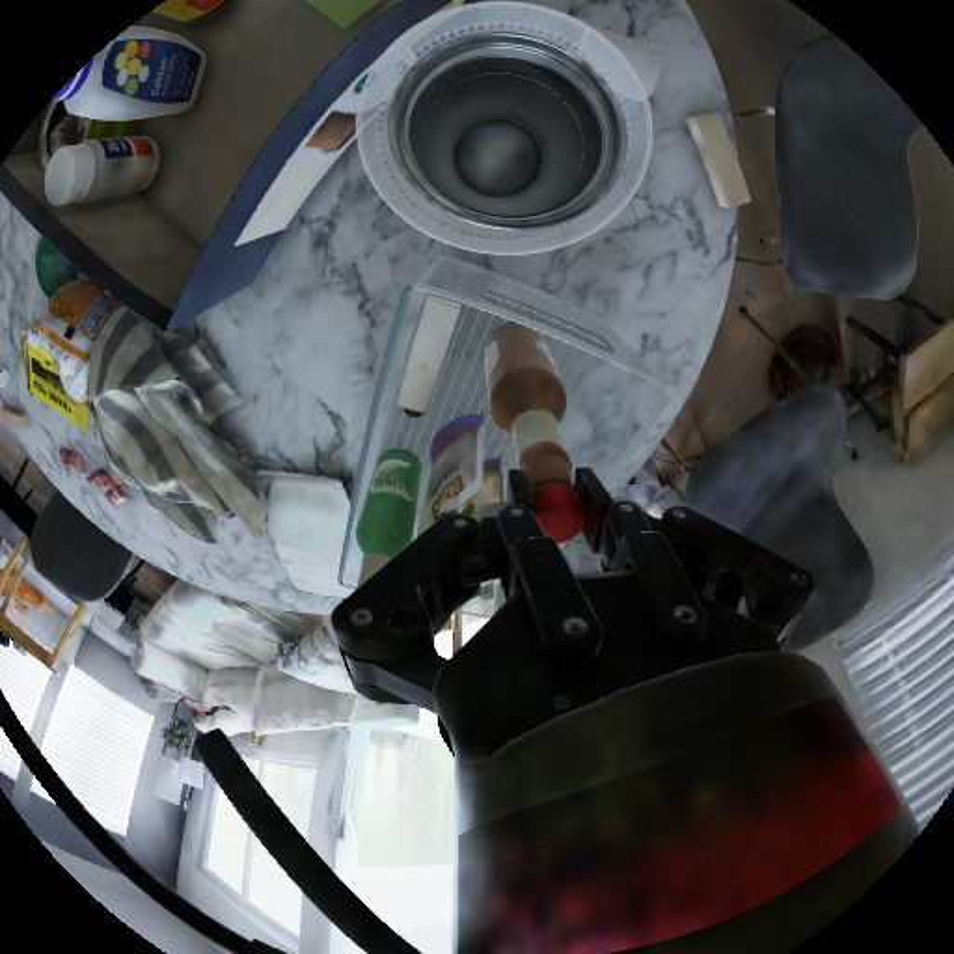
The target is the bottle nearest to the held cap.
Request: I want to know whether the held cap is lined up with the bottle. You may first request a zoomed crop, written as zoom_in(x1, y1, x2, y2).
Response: zoom_in(480, 400, 670, 590)
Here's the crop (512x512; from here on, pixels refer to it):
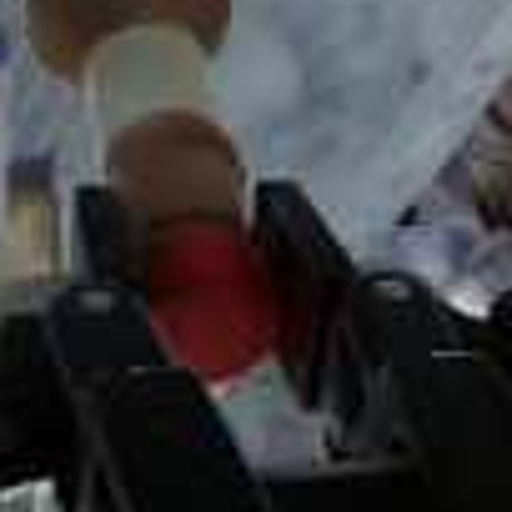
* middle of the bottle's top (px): [188, 260]
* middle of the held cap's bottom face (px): [190, 281]
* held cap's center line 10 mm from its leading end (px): [199, 327]
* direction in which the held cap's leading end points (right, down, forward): [0.00, -0.65, 0.76]
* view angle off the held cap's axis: 46°
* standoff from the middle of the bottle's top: 7 mm
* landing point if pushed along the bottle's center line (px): [184, 252]
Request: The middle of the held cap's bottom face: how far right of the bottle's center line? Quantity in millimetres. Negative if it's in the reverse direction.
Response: 0
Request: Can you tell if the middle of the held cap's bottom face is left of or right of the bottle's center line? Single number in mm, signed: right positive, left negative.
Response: 0
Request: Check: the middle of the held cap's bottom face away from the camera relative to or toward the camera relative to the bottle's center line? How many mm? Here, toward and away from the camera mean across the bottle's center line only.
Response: toward, 2 mm
